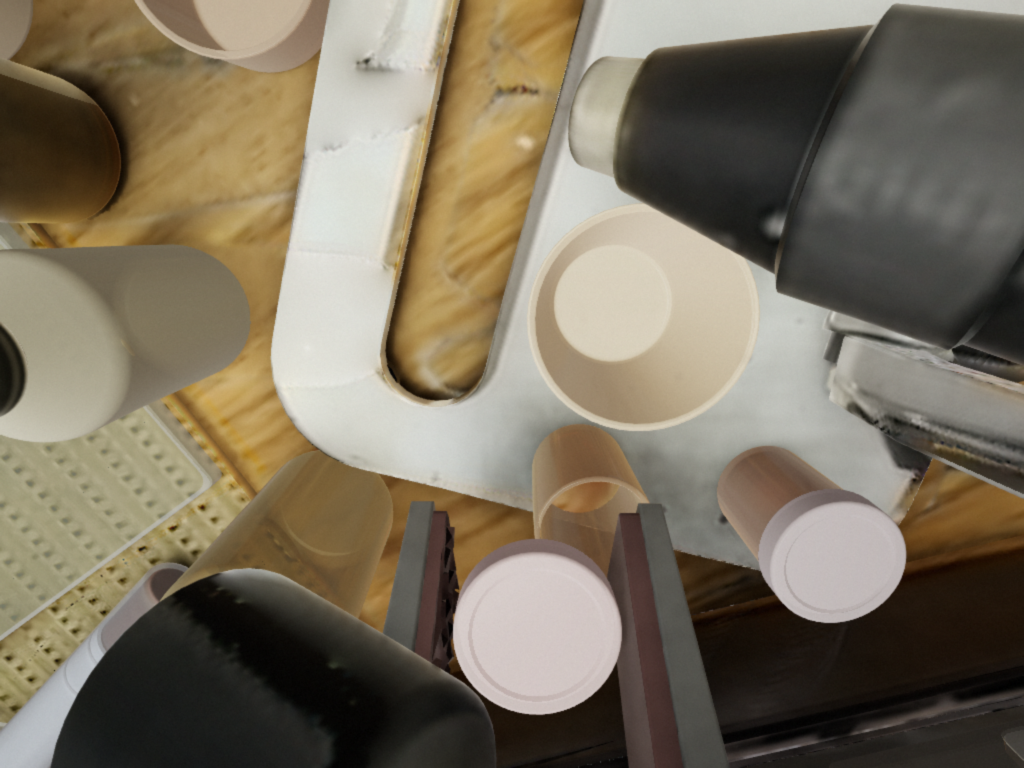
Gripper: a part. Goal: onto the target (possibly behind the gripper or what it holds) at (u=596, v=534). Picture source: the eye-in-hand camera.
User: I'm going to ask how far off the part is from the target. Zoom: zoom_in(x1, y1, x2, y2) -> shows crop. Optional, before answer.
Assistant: zoom_in(340, 340, 710, 710)
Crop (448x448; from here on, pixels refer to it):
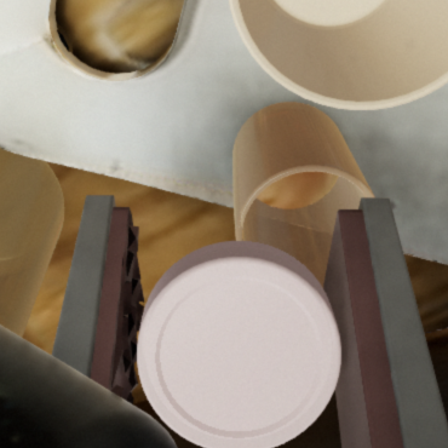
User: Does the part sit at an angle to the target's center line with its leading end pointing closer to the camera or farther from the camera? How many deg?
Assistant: Farther, 10°
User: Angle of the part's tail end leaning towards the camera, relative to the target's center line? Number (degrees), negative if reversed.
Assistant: 10
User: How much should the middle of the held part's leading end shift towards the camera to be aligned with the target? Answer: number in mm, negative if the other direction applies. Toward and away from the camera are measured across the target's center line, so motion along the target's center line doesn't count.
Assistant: 1.7
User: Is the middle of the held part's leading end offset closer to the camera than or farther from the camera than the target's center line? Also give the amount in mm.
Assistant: Farther, 1.7 mm
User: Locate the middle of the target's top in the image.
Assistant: [310, 235]
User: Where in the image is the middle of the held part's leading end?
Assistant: [237, 334]
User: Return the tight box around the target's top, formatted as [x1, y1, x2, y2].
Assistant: [236, 166, 384, 300]
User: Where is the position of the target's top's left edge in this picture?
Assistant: [236, 247]
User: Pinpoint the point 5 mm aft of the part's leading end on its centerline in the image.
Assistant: [238, 355]
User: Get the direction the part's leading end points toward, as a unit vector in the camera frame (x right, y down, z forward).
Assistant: [0.02, -0.08, 1.00]
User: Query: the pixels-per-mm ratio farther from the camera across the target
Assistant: 6.3
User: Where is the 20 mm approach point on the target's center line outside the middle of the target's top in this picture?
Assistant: [334, 319]
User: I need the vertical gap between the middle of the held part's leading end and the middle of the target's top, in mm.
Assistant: 17.5 mm
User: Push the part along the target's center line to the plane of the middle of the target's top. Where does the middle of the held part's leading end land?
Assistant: [232, 258]
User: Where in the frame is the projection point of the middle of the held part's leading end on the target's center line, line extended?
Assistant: [331, 307]
